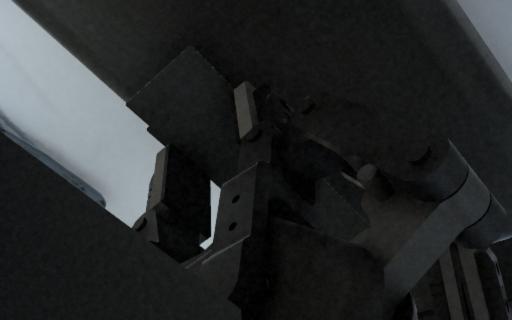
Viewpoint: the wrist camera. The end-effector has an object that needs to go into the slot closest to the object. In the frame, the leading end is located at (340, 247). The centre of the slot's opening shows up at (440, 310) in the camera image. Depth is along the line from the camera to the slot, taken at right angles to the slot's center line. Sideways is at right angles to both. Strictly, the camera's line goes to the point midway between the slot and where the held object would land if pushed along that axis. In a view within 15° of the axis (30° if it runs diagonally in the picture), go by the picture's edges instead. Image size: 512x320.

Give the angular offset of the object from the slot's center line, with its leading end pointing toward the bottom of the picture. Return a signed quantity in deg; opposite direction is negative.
-0.7
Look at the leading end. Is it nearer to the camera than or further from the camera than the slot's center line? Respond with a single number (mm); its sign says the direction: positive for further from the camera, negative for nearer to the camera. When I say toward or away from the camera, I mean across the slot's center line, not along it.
-6.3
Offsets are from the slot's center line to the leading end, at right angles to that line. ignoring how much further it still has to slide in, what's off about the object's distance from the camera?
it's too close
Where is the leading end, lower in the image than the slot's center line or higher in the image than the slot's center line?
Lower
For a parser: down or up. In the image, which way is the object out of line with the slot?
down
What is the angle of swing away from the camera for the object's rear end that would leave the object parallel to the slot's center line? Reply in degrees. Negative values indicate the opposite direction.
0.5
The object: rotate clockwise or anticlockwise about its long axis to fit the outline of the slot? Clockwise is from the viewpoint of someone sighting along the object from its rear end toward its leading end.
Clockwise
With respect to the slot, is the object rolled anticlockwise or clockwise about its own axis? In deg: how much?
Anticlockwise, 20.3°
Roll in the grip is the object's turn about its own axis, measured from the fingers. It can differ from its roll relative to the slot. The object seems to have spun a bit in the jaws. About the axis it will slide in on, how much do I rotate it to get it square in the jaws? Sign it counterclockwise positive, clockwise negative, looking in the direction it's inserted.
-2.0°
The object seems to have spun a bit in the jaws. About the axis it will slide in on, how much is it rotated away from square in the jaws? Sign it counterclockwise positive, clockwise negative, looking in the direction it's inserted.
2.0°
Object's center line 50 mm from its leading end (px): (265, 176)
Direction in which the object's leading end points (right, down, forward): [0.65, 0.62, 0.44]
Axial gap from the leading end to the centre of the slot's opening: 75.9 mm
